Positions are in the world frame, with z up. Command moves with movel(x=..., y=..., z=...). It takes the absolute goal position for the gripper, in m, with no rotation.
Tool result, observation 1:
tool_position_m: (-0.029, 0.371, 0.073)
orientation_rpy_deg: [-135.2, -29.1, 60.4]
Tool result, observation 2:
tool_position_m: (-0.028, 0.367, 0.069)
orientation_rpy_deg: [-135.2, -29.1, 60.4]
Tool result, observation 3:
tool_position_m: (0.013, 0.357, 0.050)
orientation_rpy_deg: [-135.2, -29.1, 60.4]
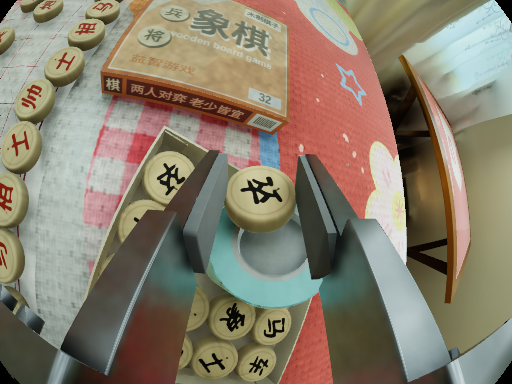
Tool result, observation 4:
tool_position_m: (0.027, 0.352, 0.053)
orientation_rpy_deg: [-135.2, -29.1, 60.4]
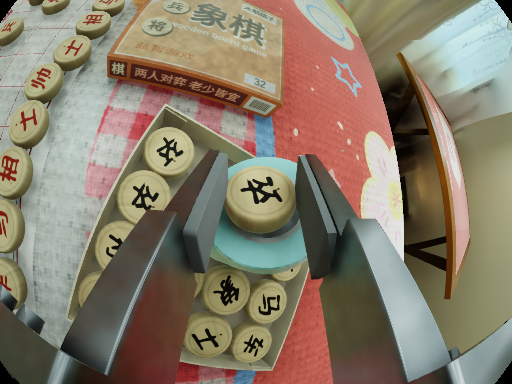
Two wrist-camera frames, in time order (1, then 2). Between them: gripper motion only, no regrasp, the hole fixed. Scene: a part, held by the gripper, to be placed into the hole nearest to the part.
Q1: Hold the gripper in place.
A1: movel(x=0.027, y=0.352, z=0.053)
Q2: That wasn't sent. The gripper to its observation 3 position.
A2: movel(x=0.013, y=0.357, z=0.050)
